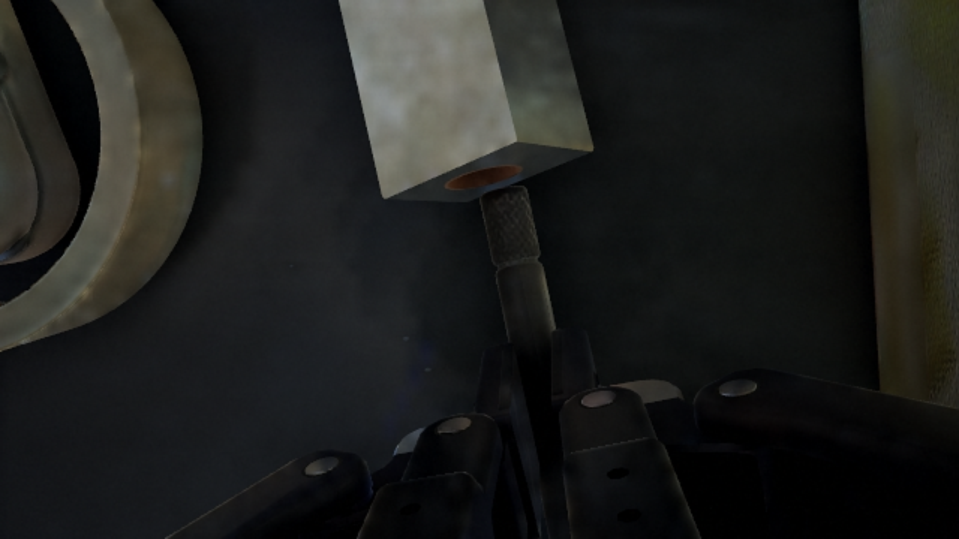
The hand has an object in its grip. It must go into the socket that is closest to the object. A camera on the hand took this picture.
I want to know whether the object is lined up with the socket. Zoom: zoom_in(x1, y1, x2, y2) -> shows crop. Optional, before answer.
zoom_in(370, 150, 590, 370)
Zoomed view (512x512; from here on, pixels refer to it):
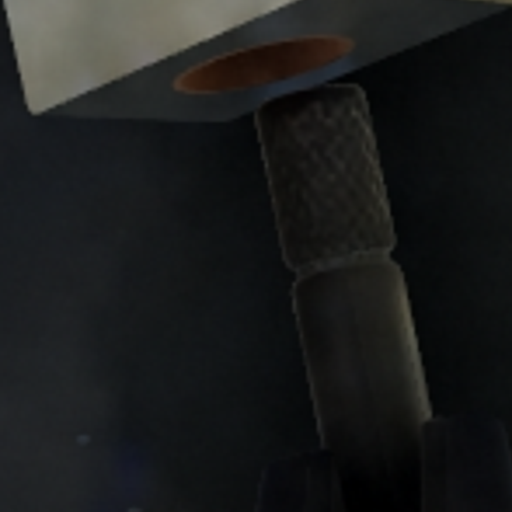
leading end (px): [307, 94]
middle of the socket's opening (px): [263, 65]
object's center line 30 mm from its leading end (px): [382, 455]
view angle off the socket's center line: 77°
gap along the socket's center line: 1.3 mm
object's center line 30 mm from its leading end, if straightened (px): [393, 453]
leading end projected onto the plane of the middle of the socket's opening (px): [304, 79]

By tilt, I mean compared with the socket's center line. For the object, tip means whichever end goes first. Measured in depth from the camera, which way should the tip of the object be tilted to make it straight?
Away from the camera

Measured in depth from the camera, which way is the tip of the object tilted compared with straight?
Toward the camera

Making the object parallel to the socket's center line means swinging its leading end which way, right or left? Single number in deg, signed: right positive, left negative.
-2

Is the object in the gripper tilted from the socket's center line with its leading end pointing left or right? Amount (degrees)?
right, 2°

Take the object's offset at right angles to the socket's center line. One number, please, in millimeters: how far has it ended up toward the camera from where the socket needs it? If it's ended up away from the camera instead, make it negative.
-8.3 mm

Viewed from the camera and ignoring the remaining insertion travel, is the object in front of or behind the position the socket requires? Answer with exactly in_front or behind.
behind
